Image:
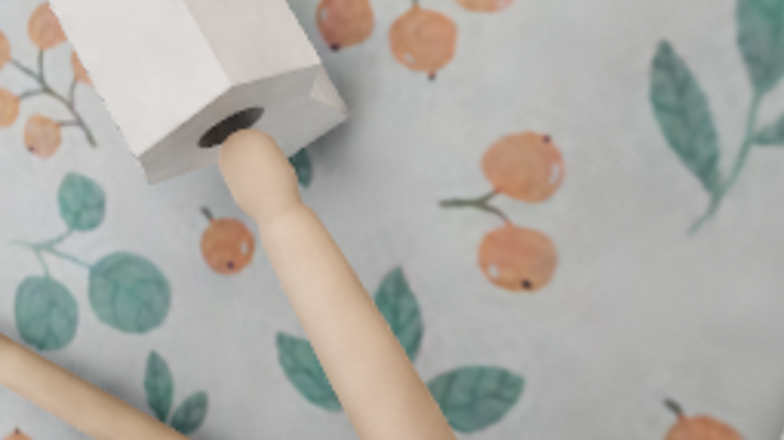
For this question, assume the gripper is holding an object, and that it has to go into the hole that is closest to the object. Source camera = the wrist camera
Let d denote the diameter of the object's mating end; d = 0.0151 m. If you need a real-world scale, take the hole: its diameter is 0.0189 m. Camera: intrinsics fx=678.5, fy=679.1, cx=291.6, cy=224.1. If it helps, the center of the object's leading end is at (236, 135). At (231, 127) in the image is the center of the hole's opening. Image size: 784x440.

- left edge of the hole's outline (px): (197, 147)
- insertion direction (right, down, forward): [-0.50, -0.86, 0.11]
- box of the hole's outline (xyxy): [197, 106, 264, 148]
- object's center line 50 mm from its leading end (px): (339, 318)
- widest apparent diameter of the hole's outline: 76 px
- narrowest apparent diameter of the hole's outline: 21 px
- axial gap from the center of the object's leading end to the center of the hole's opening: 4.7 mm
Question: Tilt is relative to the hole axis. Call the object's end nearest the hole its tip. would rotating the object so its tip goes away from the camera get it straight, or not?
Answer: no
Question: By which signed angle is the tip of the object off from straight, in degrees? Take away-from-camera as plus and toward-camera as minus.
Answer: +15.2°
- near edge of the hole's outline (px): (225, 118)
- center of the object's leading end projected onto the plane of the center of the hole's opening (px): (227, 118)
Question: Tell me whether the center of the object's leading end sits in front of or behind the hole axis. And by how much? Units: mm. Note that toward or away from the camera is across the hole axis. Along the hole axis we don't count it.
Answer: Can't tell exactly from this view: probably between 10.0 mm in front and 2.0 mm behind. A closer look or another angle would help.
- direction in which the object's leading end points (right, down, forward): [-0.46, -0.81, 0.37]
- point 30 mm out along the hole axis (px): (290, 232)
